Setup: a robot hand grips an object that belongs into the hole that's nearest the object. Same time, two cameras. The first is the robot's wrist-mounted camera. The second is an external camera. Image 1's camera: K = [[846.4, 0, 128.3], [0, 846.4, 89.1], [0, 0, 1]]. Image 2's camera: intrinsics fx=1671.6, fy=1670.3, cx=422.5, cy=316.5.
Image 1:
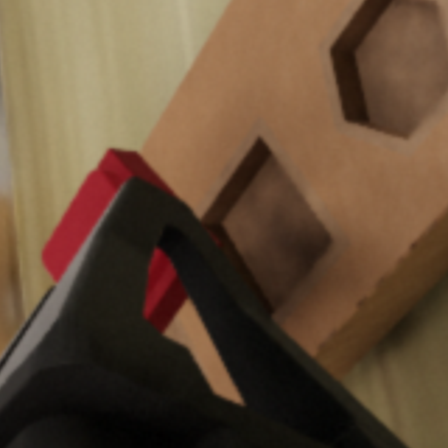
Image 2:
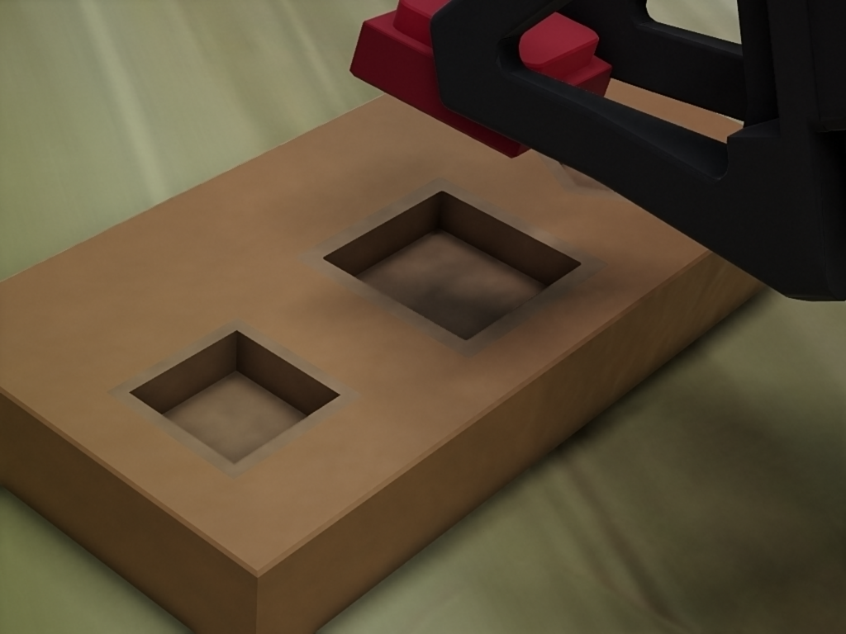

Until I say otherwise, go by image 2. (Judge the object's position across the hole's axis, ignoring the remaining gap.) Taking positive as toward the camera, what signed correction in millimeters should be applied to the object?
-2.9 mm

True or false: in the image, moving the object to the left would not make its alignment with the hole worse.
True

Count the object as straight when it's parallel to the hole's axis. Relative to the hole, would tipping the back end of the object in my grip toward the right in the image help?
No

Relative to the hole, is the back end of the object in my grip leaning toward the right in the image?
Yes

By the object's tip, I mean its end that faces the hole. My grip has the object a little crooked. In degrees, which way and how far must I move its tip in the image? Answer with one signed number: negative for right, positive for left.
-11°

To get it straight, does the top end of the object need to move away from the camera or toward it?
Toward

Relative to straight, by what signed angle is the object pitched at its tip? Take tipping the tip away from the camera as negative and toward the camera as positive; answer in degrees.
+6°

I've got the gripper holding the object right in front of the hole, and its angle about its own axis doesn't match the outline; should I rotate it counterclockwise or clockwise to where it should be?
Rotate it 9° clockwise.

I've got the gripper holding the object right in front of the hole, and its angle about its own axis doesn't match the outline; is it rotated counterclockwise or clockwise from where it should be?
It's rotated 9° counterclockwise from where it should be.
